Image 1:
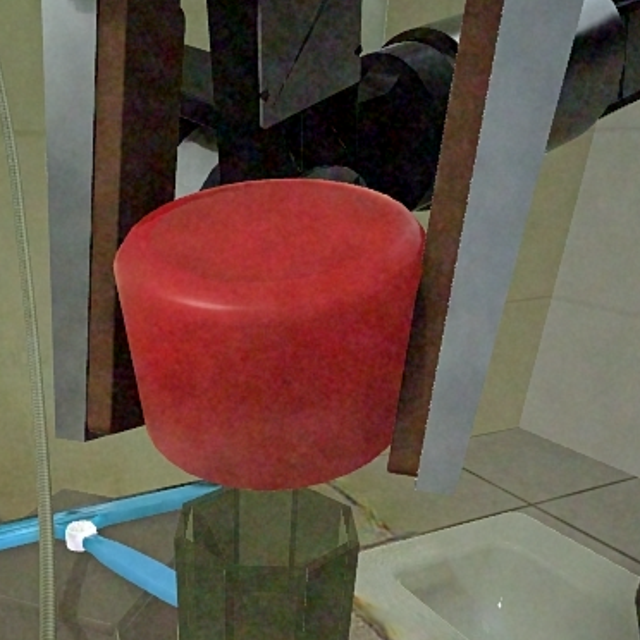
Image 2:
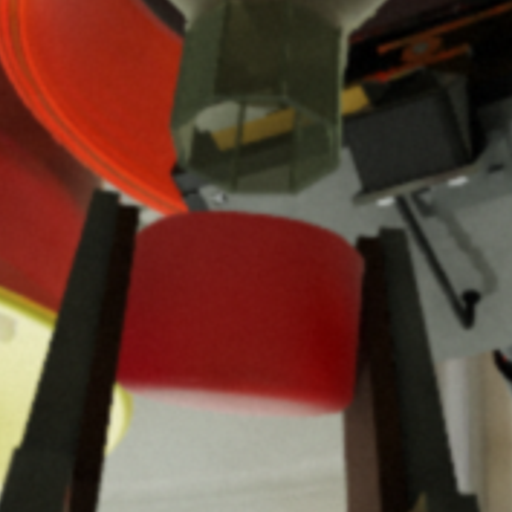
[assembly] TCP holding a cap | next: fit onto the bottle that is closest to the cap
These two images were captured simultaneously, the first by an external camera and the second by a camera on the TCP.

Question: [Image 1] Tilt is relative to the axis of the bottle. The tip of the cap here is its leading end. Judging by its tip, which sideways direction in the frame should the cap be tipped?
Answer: Left

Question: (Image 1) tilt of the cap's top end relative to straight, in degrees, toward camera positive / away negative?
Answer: +17°

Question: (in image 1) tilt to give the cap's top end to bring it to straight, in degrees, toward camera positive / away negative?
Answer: -17°

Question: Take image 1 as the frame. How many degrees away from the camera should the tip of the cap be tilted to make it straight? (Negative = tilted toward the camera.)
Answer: -17°
